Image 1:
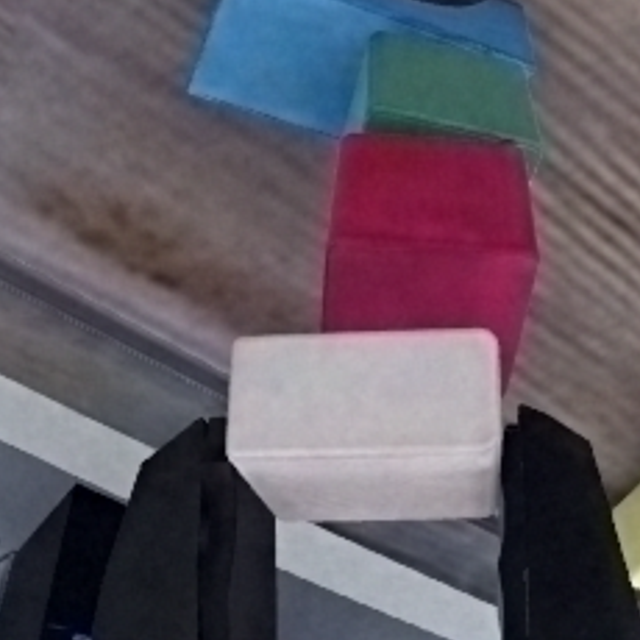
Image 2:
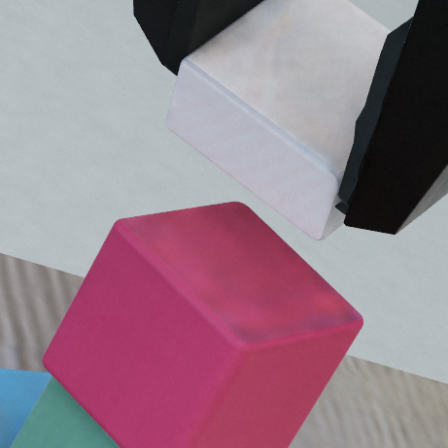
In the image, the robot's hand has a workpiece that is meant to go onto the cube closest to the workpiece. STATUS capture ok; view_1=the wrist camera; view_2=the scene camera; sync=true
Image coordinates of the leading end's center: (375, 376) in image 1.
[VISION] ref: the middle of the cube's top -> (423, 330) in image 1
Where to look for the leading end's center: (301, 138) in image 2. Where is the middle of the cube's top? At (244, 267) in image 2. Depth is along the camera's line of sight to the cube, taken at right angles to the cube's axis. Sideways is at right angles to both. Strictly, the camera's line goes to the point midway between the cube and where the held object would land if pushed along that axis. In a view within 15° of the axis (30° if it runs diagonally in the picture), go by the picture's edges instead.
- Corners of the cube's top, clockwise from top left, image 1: (326, 239), (543, 256), (506, 408), (316, 396)
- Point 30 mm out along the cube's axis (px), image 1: (427, 492)
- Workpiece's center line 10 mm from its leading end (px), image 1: (374, 452)
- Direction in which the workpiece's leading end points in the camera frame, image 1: [-0.02, -0.94, 0.34]
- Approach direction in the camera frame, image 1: [-0.04, -0.73, 0.69]
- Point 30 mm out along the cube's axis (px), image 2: (341, 109)
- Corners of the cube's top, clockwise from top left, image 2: (115, 214), (244, 194), (371, 320), (245, 347)
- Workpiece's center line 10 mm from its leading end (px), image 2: (315, 93)
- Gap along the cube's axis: 18.0 mm
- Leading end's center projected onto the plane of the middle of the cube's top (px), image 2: (245, 230)
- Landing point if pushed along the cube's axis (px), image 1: (377, 285)
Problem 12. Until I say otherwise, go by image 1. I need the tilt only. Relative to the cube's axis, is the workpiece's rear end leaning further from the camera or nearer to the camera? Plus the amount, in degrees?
23° further
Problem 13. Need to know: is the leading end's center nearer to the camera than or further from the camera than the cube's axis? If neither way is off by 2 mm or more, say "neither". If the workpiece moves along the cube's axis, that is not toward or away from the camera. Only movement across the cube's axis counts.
Nearer
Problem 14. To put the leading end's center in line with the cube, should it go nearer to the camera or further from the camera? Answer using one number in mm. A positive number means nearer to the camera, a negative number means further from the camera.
-8.4
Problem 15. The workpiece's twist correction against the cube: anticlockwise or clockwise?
The twist correction is clockwise.
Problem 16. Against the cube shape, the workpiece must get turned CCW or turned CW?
CW
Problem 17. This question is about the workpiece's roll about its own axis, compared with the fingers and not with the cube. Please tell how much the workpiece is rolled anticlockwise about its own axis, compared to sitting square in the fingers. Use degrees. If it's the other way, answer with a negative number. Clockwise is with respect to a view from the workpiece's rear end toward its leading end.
1
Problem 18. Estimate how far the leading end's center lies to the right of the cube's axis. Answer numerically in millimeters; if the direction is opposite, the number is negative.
-6.5
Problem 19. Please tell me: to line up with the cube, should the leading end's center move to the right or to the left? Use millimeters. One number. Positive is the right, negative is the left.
6.5
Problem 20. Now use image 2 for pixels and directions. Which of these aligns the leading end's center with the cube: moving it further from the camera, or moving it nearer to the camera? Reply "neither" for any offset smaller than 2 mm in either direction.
Nearer
